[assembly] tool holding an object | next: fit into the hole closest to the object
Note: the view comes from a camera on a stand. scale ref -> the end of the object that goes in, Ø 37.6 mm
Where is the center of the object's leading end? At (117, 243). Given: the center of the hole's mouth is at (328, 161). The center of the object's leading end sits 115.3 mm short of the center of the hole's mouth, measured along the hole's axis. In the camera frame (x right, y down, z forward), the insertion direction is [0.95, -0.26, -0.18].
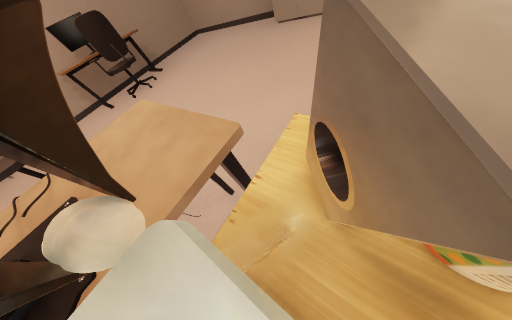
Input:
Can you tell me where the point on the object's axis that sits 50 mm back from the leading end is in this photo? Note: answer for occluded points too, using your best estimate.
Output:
(91, 222)
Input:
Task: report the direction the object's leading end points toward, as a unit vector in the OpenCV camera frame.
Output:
[0.85, 0.00, -0.52]
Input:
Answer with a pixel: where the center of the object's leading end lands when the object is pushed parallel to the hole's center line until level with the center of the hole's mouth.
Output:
(348, 194)
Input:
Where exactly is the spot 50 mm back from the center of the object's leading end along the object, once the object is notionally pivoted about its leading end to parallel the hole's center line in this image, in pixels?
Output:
(51, 257)
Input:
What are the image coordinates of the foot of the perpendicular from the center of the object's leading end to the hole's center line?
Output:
(137, 209)
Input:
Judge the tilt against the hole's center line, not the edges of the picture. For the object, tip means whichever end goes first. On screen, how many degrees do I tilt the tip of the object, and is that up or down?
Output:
18°, up
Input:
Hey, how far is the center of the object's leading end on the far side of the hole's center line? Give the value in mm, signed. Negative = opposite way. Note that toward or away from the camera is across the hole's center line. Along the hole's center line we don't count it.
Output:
-11.5
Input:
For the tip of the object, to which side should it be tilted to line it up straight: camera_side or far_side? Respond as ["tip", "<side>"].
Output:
["tip", "far_side"]
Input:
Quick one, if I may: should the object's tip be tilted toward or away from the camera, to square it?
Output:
Away
